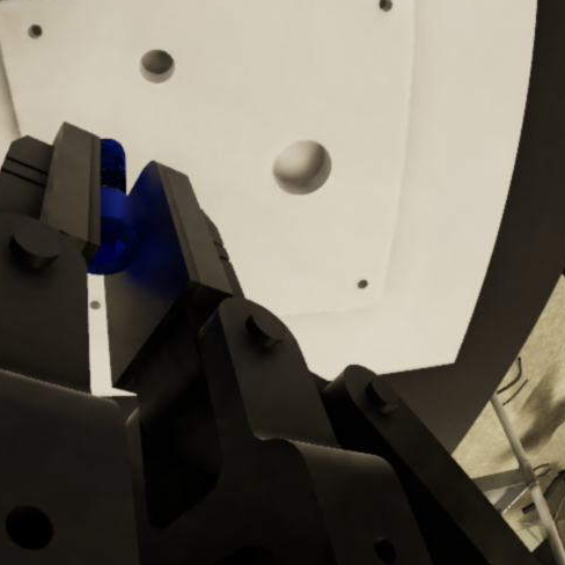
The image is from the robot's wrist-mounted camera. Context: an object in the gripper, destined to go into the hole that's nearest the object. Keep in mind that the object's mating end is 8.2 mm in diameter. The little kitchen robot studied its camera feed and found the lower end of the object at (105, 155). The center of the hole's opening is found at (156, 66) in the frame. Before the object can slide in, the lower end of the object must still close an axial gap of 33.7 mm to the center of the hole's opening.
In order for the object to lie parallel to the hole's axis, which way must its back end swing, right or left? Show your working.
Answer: Leading end at (105, 155)
20 mm back along its center line: (102, 215)
If it were straight, that would be at (92, 204)
The difference has a component of 11.8 px right
At about 5.87 px/mm, that's 11.8 / 5.87 = 2.0 mm
Its back end leans asin(2.0 / 20) = 6° that way, so its leading end points left
So: Left
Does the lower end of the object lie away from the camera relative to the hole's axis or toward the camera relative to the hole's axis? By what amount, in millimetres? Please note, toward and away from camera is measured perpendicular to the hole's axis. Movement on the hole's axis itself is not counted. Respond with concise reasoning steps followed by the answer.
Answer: Leading end at (105, 155), hole at (156, 66)
Gap along the axis ≈ 33.7 mm
Pushed straight in, it lands at (119, 102)
Its miss has a component of 42.8 px away from the camera
Scale that way ≈ 3.66 px/mm
Offset = 42.8 / 3.66 = 11.7 mm
So: Away, 11.7 mm
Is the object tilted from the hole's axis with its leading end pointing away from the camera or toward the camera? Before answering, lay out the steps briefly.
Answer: If it were straight, the object would be seen about 25° from end-on
It's seen about 31° from end-on
Its back end leans 31 - 25 = 6° away from the camera, so its leading end points toward the camera
So: Toward
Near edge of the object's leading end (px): (108, 138)
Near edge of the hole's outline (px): (160, 49)
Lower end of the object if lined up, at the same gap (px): (152, 109)
